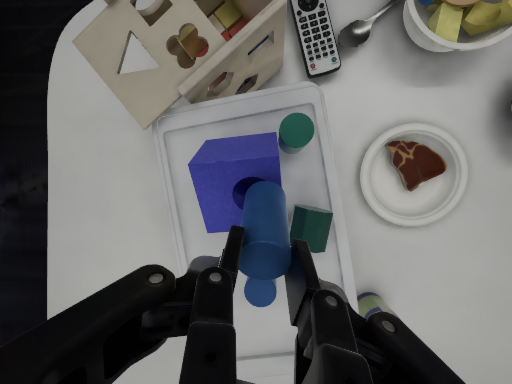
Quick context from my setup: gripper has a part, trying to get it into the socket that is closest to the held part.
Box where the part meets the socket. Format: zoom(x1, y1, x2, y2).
zoom(200, 150, 320, 270)
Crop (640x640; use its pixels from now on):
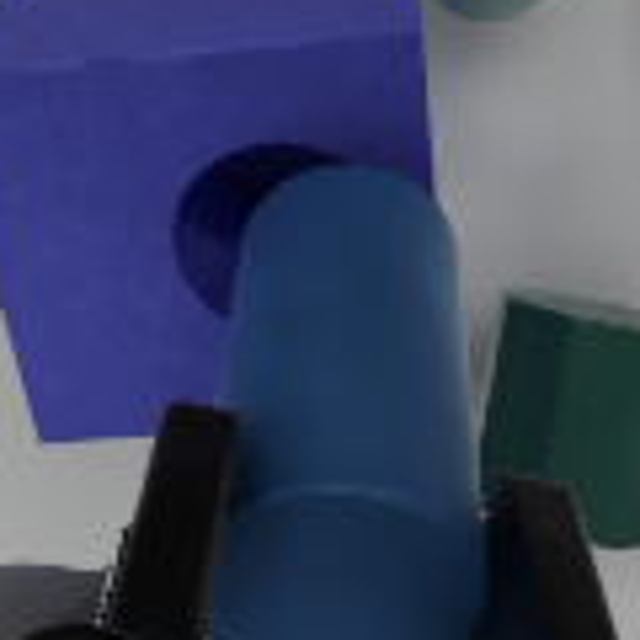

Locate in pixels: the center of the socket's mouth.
(281,242)

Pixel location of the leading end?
(349,256)

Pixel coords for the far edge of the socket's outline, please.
(277,333)

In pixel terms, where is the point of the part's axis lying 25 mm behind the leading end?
(345,372)

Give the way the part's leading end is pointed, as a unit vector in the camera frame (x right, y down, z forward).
[0.05, -0.54, 0.84]

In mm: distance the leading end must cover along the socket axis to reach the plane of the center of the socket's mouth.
4 mm

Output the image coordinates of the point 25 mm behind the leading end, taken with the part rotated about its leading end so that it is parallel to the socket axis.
(347,362)

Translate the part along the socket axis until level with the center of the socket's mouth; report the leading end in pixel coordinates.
(349,242)

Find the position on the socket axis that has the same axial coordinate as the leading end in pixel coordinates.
(280,256)

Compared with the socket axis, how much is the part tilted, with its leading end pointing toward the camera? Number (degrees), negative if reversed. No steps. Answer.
3

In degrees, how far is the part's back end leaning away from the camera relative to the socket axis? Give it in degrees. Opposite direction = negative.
3

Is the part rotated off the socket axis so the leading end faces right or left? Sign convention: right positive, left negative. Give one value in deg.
0
